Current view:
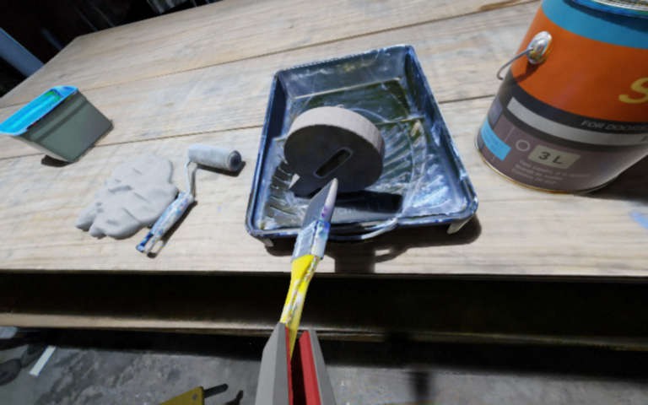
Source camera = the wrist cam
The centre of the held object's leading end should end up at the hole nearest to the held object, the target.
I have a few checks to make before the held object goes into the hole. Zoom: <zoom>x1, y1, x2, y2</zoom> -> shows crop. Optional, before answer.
<zoom>250, 120, 510, 380</zoom>
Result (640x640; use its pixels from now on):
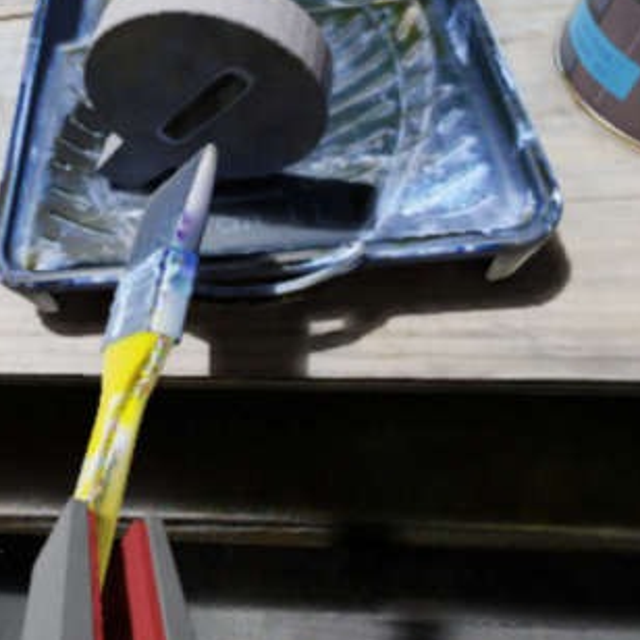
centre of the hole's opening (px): (200, 110)
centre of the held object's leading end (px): (182, 173)
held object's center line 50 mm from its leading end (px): (149, 296)
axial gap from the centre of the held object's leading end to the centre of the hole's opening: 24 mm
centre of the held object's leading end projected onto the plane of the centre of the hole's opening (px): (196, 122)
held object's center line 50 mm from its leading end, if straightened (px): (146, 297)
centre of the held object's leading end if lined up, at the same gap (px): (186, 161)

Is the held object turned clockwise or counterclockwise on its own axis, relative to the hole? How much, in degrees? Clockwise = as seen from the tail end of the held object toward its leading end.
counterclockwise, 4°

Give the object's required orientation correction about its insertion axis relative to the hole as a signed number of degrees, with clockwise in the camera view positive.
4°

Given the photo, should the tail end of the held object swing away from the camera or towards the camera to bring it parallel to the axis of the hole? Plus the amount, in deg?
away, 1°

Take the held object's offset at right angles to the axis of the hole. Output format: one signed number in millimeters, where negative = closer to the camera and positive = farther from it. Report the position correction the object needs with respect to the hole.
-9

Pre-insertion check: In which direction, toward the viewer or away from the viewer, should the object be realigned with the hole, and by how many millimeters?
Toward the viewer, 9 mm

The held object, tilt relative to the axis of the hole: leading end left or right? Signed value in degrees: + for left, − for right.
1

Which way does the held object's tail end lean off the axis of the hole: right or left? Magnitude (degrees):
right, 1°
